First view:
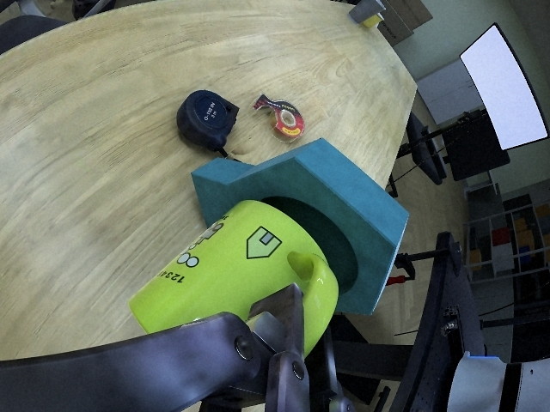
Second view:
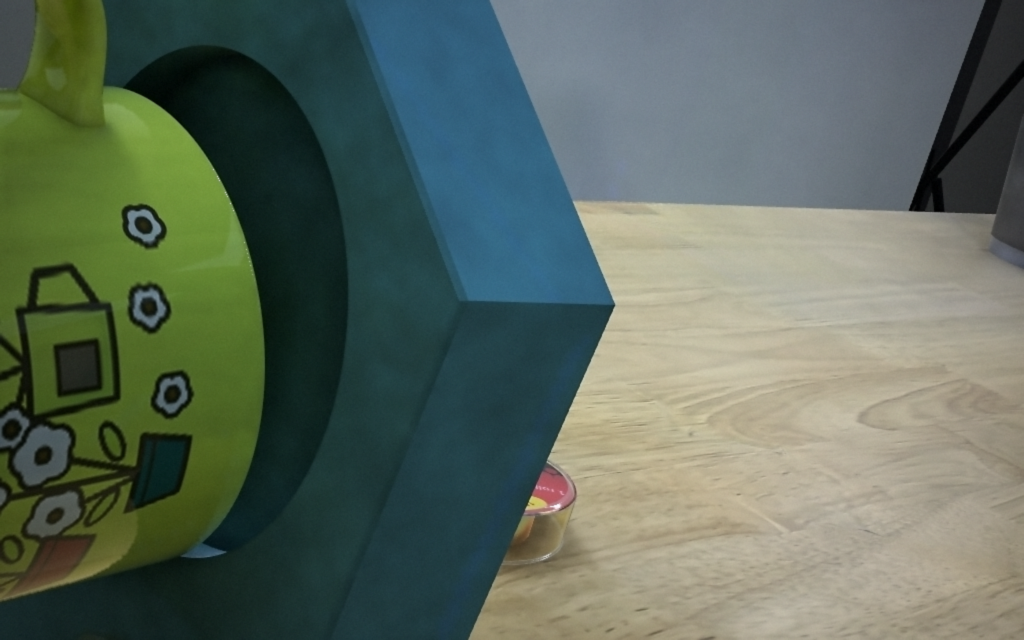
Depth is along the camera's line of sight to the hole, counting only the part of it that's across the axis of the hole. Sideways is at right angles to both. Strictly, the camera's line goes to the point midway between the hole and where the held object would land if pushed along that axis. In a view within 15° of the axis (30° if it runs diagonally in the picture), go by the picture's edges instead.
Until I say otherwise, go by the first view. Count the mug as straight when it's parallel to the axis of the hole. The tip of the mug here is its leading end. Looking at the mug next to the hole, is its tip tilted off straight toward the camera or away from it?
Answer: Its tip is tilted off toward the camera.

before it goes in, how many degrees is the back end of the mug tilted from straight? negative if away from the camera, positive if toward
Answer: -8°

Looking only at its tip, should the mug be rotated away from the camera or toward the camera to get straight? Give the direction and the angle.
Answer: Away from the camera, 8°

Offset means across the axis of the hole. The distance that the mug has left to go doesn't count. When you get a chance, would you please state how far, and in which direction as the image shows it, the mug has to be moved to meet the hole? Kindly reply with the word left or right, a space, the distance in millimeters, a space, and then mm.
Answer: right 12 mm

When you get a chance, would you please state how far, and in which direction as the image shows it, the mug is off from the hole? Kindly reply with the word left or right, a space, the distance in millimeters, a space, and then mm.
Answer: left 12 mm

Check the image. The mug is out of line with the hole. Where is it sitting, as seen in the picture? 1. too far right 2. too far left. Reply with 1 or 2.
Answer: 2
